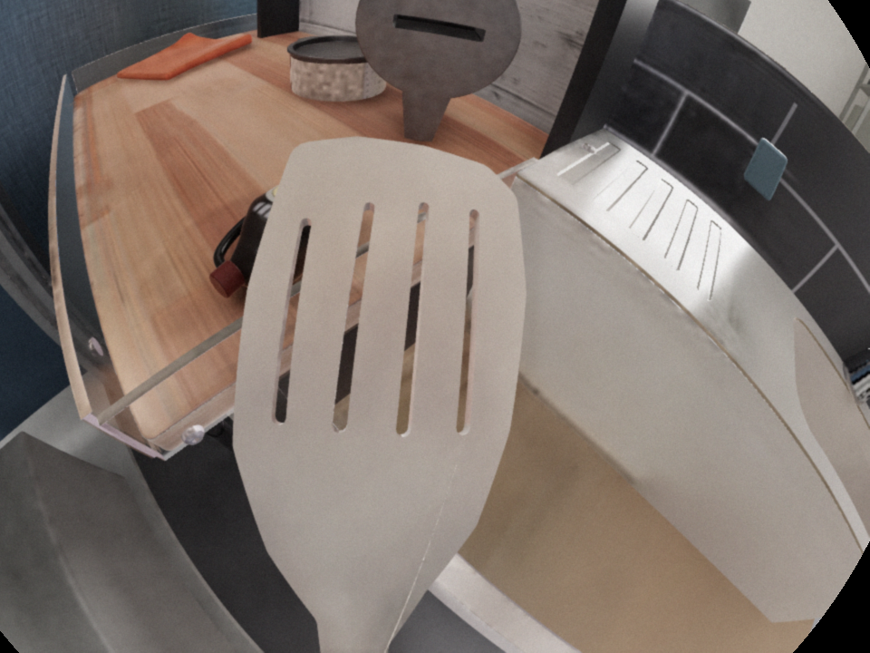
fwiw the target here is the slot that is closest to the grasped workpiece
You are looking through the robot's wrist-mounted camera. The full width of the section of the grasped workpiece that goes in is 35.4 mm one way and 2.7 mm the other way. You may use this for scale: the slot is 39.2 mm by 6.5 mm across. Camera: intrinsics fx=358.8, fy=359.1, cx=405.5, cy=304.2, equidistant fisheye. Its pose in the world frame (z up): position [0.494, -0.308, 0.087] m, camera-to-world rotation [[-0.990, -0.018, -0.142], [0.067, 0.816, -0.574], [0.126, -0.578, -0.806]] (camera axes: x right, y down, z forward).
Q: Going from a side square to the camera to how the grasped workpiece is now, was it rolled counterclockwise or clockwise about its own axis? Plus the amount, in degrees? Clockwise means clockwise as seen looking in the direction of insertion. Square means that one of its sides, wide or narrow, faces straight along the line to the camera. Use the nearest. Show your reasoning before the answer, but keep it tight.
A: Across its leading end, its midline runs from (332, 136) to (481, 161)
Square to the camera, that would run from (332, 141) to (484, 156)
So it's rolled about 6° clockwise
=> 6 degrees clockwise
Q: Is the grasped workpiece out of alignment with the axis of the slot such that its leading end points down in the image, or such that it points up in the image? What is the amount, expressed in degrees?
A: 19 degrees up
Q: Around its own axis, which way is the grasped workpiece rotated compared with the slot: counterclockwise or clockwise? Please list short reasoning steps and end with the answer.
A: Across its leading end, its midline runs from (332, 136) to (481, 161)
Matched to the slot, that would run from (332, 139) to (483, 159)
So it's rolled about 3° clockwise
=> Clockwise
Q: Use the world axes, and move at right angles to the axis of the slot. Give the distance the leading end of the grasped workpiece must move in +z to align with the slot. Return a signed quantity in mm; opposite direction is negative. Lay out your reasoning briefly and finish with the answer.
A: Move right ≈ 8.7 mm, along [-0.99, 0.11, 0.13]
Move down in the image ≈ 0.7 mm, along [-0.13, 0.01, -0.99]
z: 8.7 × 0.13 + 0.7 × -0.99 = 0.4 mm
=> +0.4
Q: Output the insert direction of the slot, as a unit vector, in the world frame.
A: [-0.11, -0.99, 0.00]
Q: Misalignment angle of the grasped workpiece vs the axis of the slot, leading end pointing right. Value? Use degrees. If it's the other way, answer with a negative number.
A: +2
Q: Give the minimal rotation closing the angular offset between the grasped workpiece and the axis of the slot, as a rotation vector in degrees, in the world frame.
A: [19, -2, 0]
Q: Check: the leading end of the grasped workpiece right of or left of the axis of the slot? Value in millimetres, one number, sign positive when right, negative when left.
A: -8.7
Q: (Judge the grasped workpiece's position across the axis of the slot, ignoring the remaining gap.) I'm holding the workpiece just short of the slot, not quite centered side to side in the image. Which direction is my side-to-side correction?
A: Rightward.
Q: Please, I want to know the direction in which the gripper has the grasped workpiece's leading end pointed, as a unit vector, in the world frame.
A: [-0.10, -0.94, 0.33]
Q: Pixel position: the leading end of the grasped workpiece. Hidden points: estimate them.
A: (408, 147)
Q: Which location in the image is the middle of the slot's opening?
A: (439, 27)
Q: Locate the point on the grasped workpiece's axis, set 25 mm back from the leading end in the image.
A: (393, 302)
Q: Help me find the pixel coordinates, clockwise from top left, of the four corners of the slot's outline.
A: (394, 14), (486, 29), (482, 43), (392, 27)
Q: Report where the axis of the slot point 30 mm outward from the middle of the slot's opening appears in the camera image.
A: (442, 40)
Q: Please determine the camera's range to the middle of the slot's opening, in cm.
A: 16.7 cm
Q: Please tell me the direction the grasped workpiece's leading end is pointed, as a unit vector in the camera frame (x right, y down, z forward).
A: [0.08, -0.96, 0.28]
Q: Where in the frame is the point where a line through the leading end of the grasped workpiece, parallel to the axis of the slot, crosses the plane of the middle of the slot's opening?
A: (418, 25)
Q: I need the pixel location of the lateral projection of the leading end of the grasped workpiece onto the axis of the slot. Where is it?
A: (464, 153)
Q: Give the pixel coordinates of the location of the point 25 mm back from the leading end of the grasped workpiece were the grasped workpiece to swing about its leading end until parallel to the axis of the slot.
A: (399, 266)
